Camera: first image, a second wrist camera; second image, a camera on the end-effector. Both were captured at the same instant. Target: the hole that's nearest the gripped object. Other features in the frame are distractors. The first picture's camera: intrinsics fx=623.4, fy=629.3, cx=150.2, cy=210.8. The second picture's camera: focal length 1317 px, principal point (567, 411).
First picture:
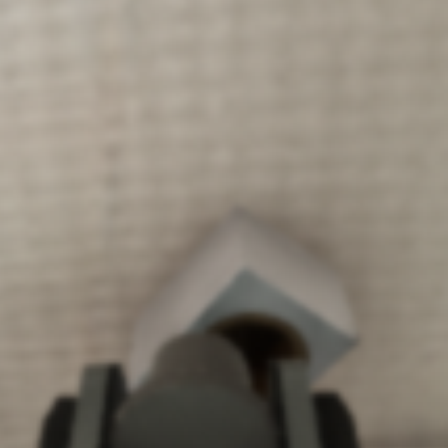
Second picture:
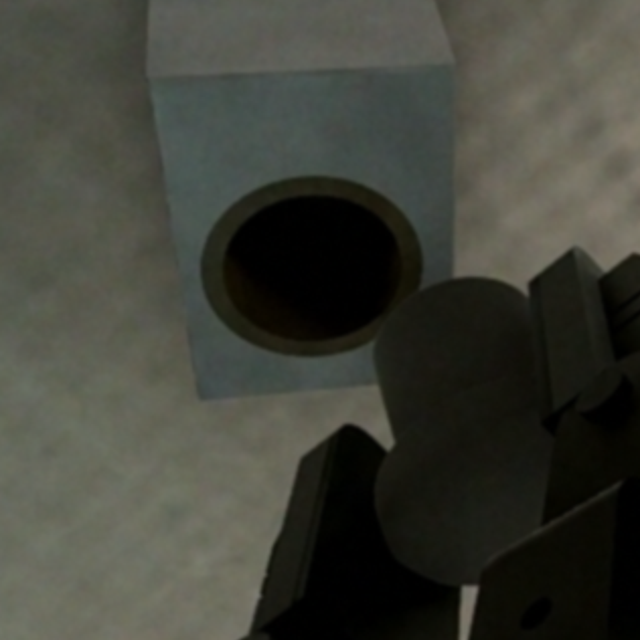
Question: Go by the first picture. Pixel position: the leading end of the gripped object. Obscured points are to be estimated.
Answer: (199, 372)
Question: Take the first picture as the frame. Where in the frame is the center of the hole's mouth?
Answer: (250, 360)
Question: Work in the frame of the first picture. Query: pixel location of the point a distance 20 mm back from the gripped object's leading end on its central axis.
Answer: (196, 432)
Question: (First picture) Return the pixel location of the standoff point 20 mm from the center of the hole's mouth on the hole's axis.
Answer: (256, 422)
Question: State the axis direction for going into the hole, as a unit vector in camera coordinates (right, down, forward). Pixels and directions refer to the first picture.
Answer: [0.07, -0.46, 0.89]
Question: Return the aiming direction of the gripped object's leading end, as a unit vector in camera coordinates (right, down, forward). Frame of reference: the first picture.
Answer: [0.10, -0.32, 0.94]
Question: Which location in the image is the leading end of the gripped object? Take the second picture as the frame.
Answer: (454, 337)
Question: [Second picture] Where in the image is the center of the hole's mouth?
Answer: (313, 271)
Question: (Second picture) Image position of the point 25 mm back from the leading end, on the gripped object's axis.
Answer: (512, 487)
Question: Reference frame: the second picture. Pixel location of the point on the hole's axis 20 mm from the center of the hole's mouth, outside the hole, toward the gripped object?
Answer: (326, 367)
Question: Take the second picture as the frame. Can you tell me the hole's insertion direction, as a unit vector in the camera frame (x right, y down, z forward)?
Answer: [-0.22, -0.65, 0.73]
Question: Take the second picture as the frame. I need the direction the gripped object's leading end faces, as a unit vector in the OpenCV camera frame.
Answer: [-0.31, -0.71, 0.63]
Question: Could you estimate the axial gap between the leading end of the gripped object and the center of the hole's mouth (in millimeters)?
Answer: 15.8 mm
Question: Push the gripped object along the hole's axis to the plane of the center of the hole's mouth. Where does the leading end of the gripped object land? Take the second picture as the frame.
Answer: (436, 264)
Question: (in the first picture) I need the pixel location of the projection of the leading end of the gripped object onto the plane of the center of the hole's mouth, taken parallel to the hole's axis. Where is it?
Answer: (199, 326)
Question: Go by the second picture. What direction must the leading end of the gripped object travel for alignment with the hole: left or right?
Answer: left
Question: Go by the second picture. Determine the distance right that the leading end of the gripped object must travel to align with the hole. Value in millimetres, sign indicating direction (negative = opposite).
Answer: -15.8
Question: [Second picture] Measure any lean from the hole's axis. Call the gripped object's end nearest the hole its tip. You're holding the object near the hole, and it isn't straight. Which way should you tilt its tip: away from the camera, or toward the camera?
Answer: away
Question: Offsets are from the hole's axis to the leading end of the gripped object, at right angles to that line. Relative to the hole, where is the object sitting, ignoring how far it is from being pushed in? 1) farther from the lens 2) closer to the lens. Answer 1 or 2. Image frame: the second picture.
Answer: 1
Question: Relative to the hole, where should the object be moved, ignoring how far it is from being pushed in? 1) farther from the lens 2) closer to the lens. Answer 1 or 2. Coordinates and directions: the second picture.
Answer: 2
